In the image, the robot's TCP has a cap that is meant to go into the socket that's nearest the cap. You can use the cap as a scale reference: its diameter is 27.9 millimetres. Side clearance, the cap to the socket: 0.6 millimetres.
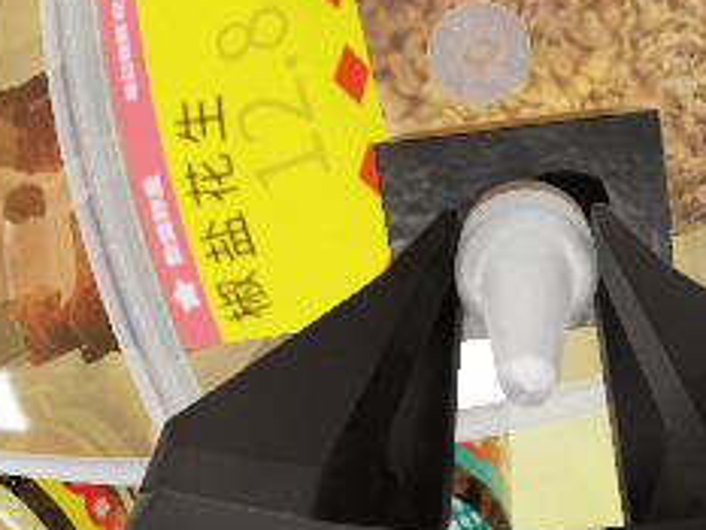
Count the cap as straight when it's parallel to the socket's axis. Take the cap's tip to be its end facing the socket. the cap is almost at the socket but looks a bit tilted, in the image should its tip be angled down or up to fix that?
its tip should be angled down.
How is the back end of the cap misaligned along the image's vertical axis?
Tilted down
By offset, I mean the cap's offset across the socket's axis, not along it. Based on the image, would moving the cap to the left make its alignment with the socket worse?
Yes
